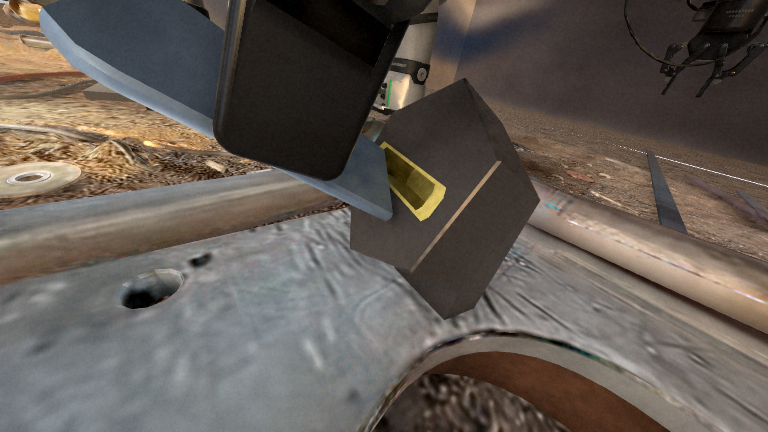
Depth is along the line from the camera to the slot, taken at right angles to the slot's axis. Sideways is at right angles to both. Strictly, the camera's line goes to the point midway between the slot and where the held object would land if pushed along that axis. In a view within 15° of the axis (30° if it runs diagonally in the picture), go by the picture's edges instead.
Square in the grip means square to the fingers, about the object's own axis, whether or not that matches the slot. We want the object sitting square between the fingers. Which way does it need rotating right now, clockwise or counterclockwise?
It needs rotating counterclockwise, by 18°.

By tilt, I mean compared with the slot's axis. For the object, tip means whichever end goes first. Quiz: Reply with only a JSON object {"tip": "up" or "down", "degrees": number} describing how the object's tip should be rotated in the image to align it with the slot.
{"tip": "up", "degrees": 4}

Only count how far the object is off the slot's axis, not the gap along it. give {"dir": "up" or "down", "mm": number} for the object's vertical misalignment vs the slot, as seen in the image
{"dir": "down", "mm": 4.6}

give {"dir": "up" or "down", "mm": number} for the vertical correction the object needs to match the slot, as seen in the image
{"dir": "up", "mm": 4.6}

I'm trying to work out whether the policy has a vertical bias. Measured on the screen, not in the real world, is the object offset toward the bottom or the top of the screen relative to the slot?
Bottom

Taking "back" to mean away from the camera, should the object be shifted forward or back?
forward

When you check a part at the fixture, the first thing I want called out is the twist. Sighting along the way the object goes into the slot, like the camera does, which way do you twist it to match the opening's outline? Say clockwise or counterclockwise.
counterclockwise
